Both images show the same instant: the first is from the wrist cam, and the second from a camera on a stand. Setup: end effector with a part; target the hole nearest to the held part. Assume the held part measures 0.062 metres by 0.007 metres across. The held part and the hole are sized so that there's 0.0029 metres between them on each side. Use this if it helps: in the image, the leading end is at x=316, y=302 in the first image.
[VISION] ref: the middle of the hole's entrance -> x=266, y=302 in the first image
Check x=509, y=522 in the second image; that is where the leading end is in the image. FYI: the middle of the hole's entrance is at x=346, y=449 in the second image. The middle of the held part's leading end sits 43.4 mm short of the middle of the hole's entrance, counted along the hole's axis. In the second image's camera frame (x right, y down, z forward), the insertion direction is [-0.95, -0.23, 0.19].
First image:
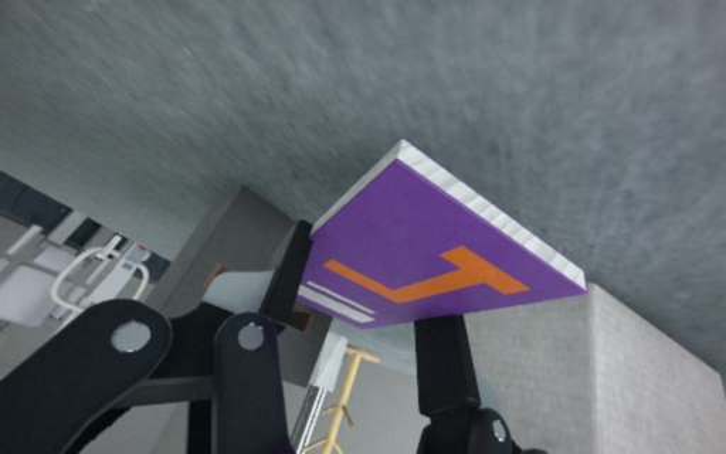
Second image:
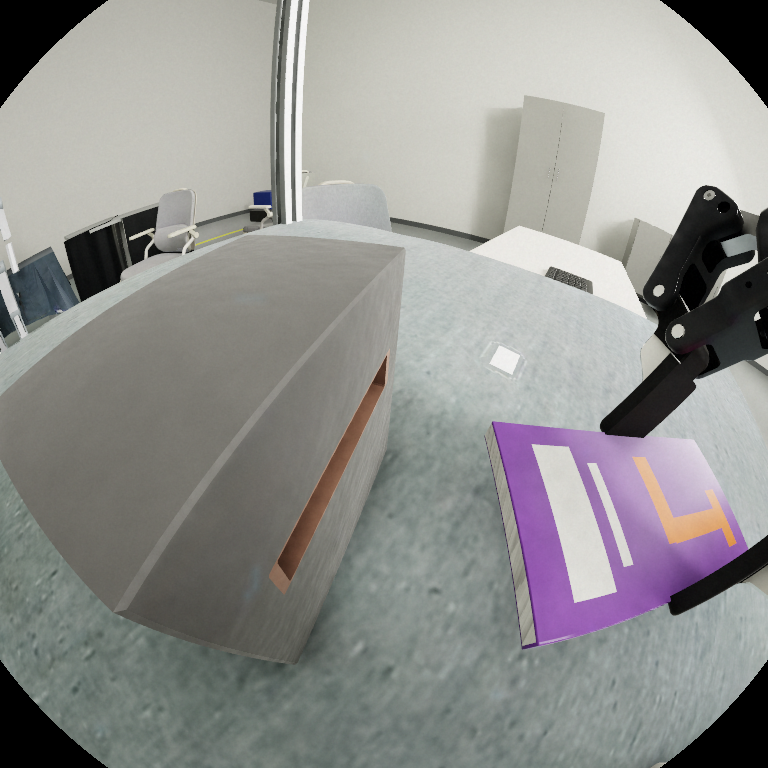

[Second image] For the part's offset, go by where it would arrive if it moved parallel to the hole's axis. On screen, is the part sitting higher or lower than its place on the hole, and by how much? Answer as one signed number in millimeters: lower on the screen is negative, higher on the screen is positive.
-8 mm
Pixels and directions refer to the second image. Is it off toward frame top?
No
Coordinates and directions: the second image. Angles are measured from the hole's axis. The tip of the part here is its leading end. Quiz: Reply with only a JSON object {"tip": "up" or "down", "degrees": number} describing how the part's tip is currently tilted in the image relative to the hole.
{"tip": "down", "degrees": 10}
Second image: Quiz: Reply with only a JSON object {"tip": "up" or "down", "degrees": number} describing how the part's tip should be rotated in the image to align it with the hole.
{"tip": "up", "degrees": 10}
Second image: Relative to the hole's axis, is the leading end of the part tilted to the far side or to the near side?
near side
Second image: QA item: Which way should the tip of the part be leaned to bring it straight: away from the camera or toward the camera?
The tip should be leaned 14° away from the camera.
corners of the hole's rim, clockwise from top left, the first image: x=221, y=266, x=311, y=313, x=303, y=332, x=208, y=287
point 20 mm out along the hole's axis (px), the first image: x=281, y=303
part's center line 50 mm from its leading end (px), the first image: x=365, y=282
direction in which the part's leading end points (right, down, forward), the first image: [-0.51, 0.36, 0.78]
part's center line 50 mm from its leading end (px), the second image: x=640, y=512
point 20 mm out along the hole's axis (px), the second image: x=425, y=471
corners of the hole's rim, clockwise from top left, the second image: x=387, y=354, x=384, y=386, x=290, y=581, x=276, y=562
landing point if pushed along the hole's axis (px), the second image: x=338, y=478
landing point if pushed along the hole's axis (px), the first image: x=277, y=298
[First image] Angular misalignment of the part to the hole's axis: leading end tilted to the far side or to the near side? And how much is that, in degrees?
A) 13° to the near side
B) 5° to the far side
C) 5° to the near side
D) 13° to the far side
D
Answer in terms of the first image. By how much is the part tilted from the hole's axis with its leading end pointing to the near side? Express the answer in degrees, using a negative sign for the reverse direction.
-13
